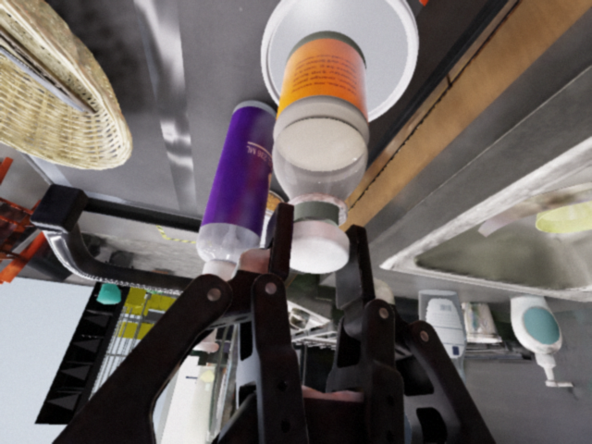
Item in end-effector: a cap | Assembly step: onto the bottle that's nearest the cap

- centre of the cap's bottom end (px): [313, 241]
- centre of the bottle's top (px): [316, 216]
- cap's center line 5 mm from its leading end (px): [312, 250]
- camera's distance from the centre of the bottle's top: 15.2 cm
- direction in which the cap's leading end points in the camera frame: [0.12, -0.81, 0.58]
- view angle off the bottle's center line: 61 deg
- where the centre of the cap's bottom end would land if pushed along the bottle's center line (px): [315, 207]
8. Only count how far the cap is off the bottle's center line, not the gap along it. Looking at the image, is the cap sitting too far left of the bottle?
Yes
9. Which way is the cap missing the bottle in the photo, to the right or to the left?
It's missing it to the left.
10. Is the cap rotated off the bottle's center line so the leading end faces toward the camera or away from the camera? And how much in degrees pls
away, 8 deg
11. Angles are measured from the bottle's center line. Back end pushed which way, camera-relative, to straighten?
Away from the camera.
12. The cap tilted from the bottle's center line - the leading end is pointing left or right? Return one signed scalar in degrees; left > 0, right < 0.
-1
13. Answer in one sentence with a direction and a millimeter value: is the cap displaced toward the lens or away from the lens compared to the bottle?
It is displaced 9.8 mm toward the lens.
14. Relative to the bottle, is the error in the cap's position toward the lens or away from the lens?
Toward the lens
